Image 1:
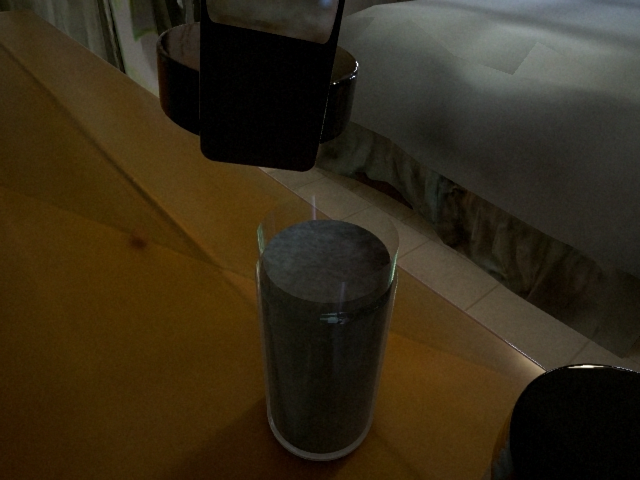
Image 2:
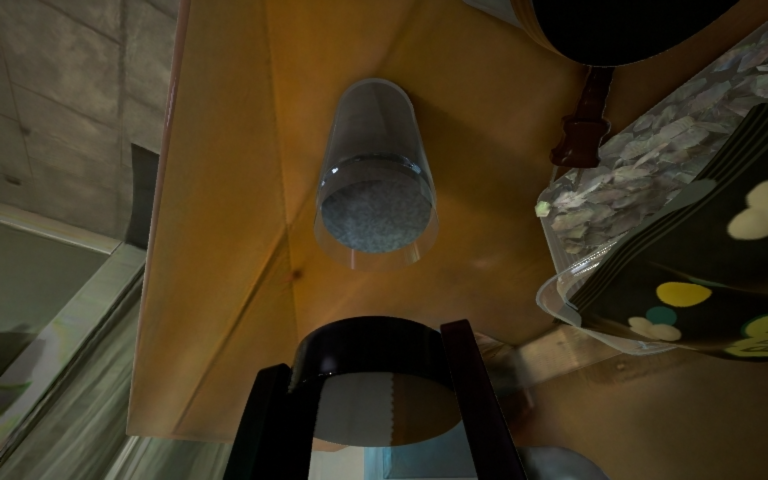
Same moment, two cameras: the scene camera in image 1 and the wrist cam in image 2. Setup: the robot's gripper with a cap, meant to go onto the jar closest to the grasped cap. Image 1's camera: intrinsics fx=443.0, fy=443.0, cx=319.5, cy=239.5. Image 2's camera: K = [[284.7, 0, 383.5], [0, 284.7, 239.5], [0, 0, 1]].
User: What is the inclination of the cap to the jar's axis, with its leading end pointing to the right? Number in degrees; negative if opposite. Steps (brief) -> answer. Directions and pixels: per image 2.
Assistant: Leading end at [375, 365]
10 mm back along its center line: [375, 403]
If it were straight, that would be at [376, 405]
The difference has a component of 1.0 px to the left
At about 3.97 px/mm, that's 1.0 / 3.97 = 0.3 mm
Its back end leans asin(0.3 / 10) = 2° that way, so its leading end points to the right
Answer: 2

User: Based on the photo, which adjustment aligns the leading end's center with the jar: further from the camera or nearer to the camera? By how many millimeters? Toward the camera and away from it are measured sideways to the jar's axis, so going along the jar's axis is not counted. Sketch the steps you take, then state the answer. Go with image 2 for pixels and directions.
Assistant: Image 2: leading end at [375, 365], jar at [376, 216]
Image 1: leading end at [258, 105], jar at [326, 256]
Let g be the gap along the axis, d the offset away from image 2's camera, and s the offset to the right in image 2
s ≈ -0.8 mm
In image 2 it looks 41.4 mm out along the axis: 0.64 g + 0.77 d = 41.4
In image 1 it looks -18.1 mm across the axis (right is positive): -0.97 d - 0.26 s = -18.1
Solving: g = 42.0 mm, d = 18.9 mm
Answer: Nearer, 18.9 mm

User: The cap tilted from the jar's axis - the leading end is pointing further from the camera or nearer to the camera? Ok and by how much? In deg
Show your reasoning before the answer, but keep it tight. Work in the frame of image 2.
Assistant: If it were straight, the cap would be seen about 68° from end-on
It's seen about 61° from end-on
Its back end leans 68 - 61 = 7° nearer to the camera, so its leading end points further from the camera
Answer: Further, 7 degrees

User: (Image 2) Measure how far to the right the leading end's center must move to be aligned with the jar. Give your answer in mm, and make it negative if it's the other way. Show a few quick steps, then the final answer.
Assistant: Leading end at [375, 365], jar at [376, 216]
Gap along the axis ≈ 41.9 mm
Pushed straight on, it lands at [374, 254]
Its miss has a component of 2.1 px to the left
Scale that way ≈ 2.78 px/mm
Offset = 2.1 / 2.78 = 0.8 mm
Answer: 0.8

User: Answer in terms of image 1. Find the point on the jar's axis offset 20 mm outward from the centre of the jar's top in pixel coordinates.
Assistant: [329, 198]

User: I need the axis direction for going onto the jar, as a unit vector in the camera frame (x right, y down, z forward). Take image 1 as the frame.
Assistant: [-0.02, 0.78, 0.62]

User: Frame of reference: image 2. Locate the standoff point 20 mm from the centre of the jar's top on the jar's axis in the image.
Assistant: [377, 261]

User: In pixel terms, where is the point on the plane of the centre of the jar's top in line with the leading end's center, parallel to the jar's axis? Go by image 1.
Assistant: [267, 241]
